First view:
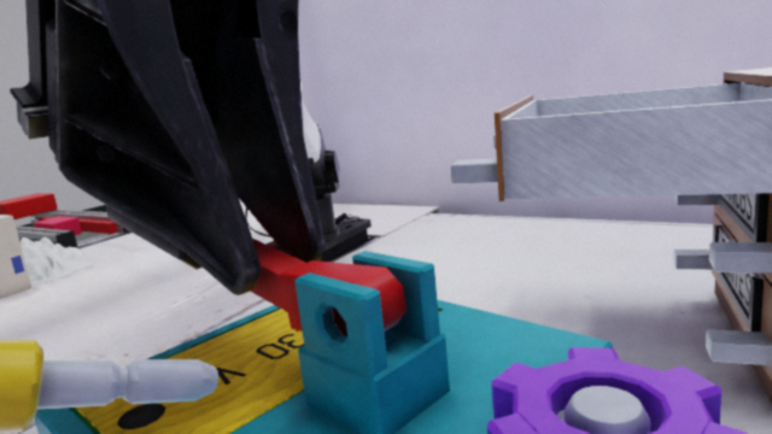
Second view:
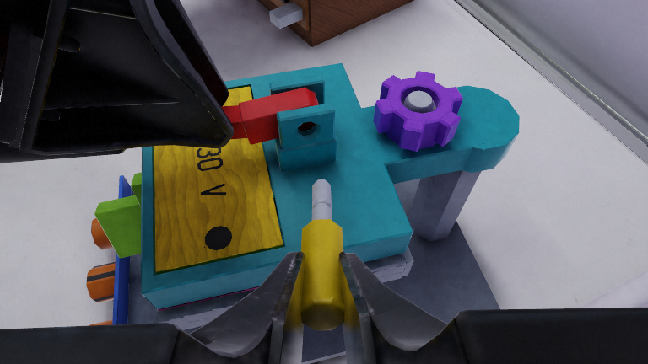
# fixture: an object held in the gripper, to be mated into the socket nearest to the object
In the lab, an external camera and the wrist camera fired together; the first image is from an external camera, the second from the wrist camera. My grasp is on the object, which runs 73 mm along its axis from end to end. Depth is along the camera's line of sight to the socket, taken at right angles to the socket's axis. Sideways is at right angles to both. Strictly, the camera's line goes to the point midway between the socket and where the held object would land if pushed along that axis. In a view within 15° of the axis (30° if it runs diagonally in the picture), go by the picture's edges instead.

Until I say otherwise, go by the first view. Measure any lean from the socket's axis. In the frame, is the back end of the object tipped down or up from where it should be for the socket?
up

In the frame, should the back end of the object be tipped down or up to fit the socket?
down

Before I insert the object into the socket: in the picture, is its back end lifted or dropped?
Lifted

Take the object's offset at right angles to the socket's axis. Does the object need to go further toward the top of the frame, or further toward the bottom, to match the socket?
Further toward the bottom
